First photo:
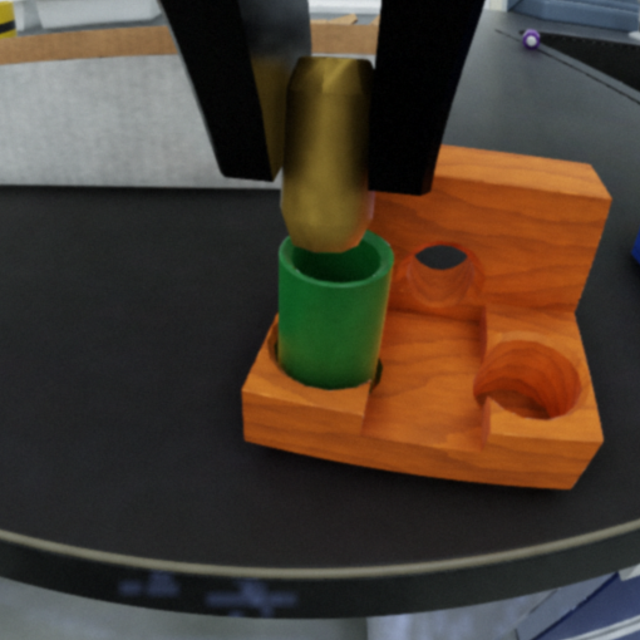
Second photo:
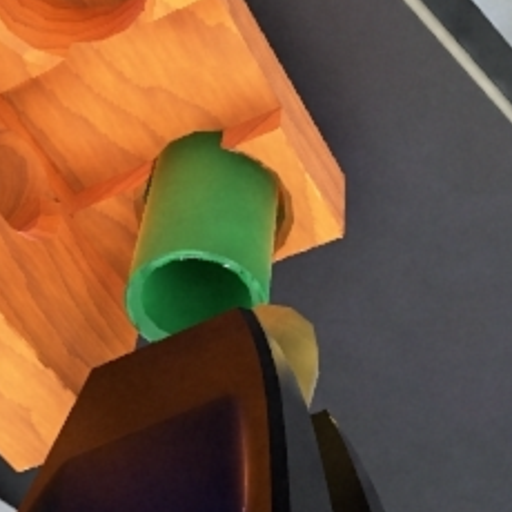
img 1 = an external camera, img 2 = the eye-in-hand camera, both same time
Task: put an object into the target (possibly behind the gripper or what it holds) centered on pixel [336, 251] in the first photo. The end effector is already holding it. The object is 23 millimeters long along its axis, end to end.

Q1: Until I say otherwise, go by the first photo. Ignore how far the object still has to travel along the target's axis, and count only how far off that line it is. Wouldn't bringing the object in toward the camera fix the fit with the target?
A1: No
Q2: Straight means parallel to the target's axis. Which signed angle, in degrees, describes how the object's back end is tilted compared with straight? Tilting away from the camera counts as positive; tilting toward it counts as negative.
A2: +12.7°
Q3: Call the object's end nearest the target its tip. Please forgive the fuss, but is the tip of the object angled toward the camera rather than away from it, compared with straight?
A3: Yes
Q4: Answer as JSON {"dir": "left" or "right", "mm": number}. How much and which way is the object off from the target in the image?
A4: {"dir": "left", "mm": 2.0}
